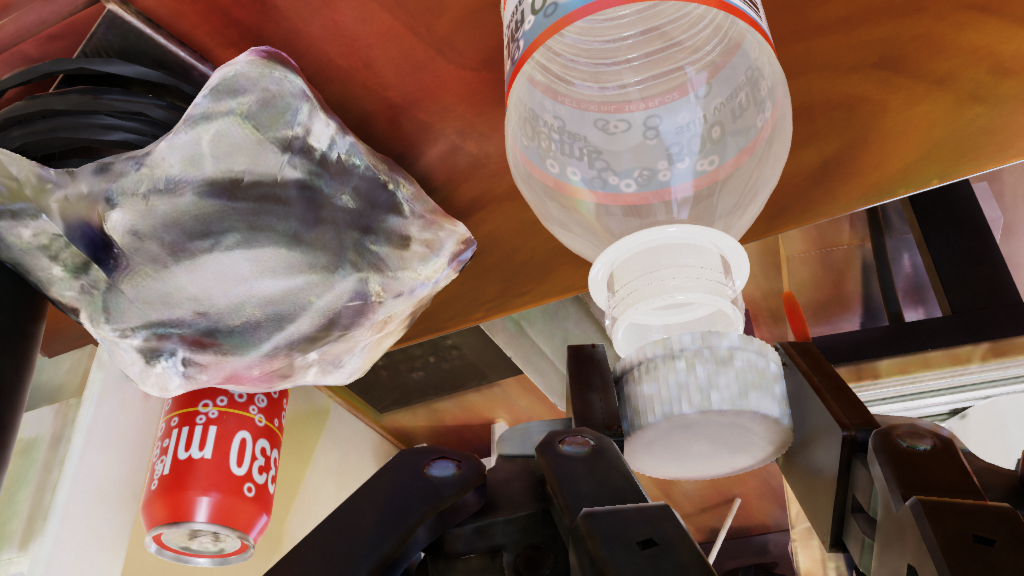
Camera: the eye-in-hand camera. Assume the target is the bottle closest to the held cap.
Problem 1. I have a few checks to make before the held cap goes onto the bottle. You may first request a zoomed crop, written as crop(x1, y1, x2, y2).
crop(530, 230, 820, 520)
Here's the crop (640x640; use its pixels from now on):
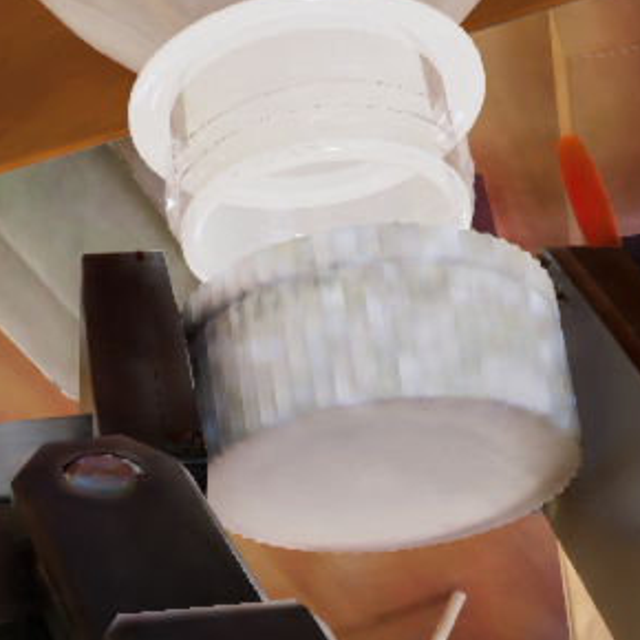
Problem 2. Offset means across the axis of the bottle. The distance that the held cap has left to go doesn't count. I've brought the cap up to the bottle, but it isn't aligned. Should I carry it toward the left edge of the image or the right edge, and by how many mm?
The left edge, 1.8 mm
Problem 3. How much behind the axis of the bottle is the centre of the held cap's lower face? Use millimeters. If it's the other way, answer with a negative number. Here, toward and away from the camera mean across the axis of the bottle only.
-5.2
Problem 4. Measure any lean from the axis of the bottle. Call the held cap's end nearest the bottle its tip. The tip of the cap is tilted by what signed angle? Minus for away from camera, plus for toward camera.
+2.0°
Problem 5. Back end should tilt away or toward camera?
toward
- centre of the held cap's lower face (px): [361, 316]
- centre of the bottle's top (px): [326, 235]
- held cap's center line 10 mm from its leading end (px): [379, 428]
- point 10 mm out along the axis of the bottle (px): [341, 335]
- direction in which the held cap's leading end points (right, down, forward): [-0.03, -0.82, 0.57]
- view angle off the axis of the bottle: 57.6°
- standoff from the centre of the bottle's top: 11.4 mm
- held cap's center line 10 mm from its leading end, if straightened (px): [379, 426]
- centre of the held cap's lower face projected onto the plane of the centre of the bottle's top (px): [342, 199]
